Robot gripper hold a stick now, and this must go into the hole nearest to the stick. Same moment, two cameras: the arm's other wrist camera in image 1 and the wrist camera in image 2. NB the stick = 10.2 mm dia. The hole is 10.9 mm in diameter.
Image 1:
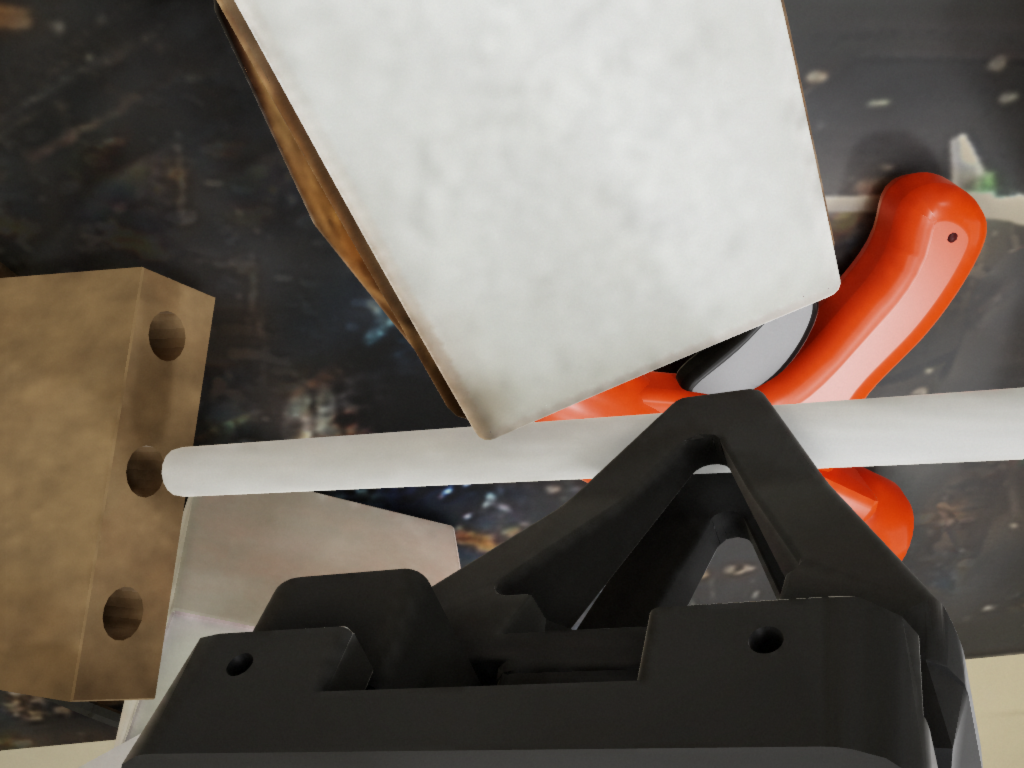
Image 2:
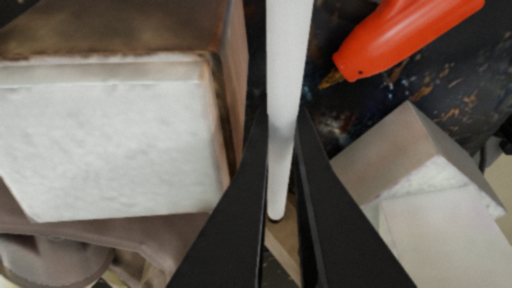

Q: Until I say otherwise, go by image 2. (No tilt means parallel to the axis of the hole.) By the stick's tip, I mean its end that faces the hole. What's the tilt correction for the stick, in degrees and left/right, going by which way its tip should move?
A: 3° left
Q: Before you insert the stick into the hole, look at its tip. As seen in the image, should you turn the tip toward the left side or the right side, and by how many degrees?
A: The left side, 3 degrees
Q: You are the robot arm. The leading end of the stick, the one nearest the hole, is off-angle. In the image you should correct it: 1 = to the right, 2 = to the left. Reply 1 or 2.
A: 2
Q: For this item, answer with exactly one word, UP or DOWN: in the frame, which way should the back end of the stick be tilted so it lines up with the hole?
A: DOWN
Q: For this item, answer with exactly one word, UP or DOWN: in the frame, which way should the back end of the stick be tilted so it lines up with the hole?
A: DOWN
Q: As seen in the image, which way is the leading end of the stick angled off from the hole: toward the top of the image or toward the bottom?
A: bottom
